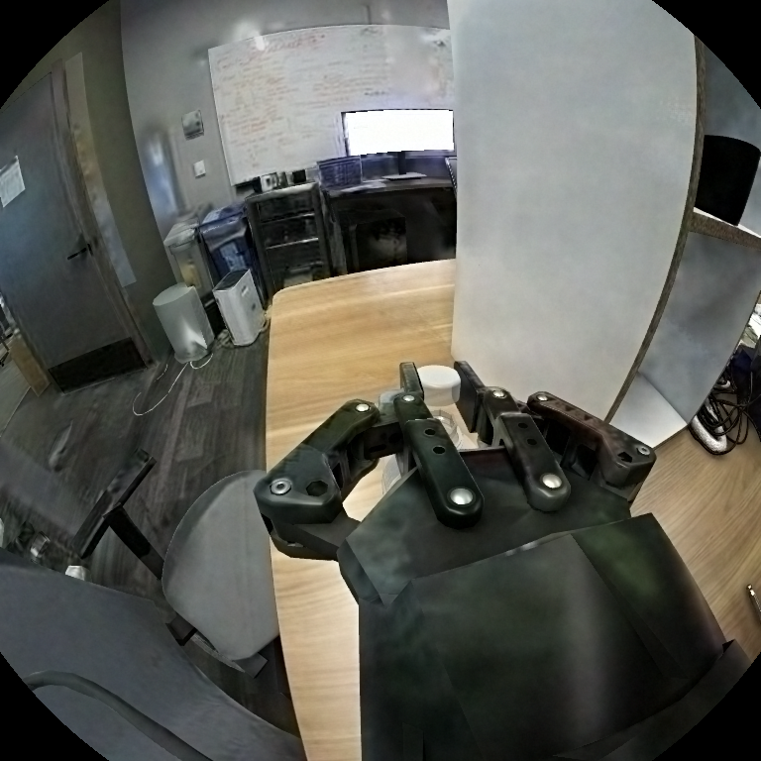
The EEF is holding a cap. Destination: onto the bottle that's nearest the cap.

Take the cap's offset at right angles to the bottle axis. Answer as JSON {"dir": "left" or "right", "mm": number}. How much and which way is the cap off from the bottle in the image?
{"dir": "left", "mm": 2.1}
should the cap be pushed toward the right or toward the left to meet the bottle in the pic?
toward the right
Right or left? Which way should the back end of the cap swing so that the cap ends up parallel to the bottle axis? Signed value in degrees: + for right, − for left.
0
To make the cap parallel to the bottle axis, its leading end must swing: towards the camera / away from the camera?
Away
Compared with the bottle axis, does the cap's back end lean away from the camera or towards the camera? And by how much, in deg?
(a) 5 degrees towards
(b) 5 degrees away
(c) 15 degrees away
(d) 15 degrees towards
c
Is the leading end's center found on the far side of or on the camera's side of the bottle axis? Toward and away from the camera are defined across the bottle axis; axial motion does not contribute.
Far side
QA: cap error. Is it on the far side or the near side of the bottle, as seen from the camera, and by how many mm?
Far side, 11.3 mm
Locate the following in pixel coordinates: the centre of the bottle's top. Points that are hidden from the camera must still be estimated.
(437, 421)
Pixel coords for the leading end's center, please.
(435, 394)
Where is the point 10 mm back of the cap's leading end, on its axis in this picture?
(436, 376)
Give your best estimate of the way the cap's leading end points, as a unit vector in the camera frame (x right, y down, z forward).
[0.03, 0.89, 0.45]
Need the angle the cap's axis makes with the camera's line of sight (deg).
61
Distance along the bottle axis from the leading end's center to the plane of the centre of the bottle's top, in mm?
8.9 mm
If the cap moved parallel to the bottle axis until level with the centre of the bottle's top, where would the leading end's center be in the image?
(435, 405)
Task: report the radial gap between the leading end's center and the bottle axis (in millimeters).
11.5
